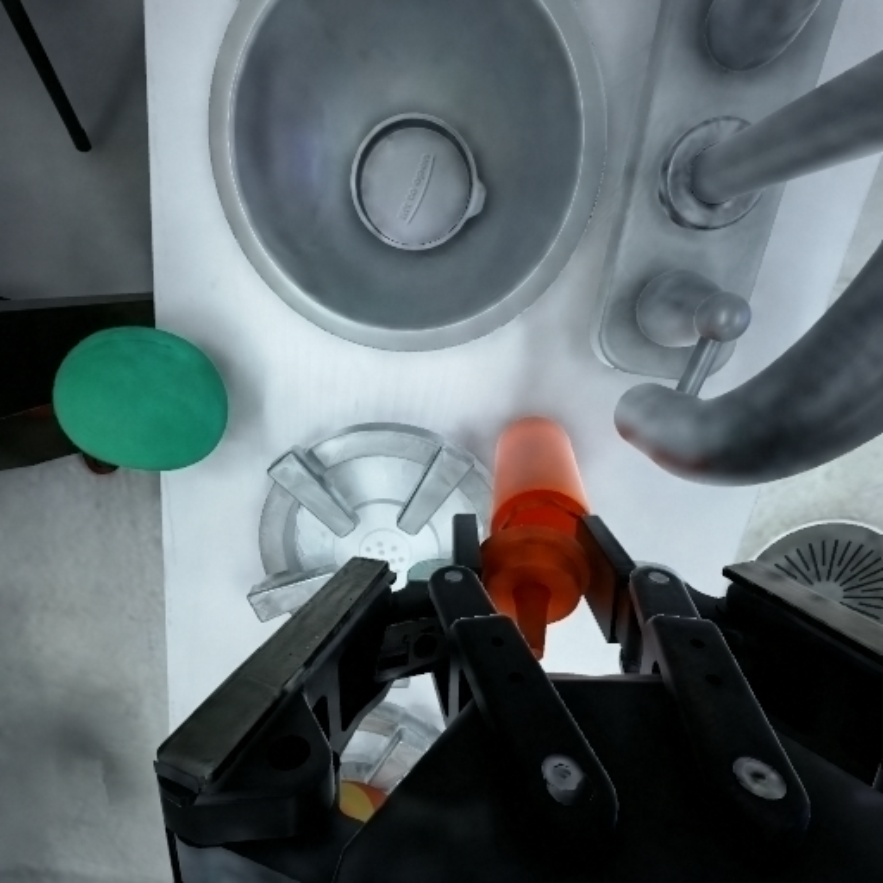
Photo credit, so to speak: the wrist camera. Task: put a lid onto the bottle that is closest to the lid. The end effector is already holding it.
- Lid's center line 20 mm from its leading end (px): (535, 619)
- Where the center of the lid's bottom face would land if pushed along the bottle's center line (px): (525, 542)
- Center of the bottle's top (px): (542, 540)
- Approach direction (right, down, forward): [0.07, -0.30, 0.95]
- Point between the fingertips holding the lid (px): (523, 540)
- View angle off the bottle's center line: 29°
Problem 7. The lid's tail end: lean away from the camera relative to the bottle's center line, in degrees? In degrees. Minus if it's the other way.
15
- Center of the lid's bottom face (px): (530, 565)
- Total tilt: 16°
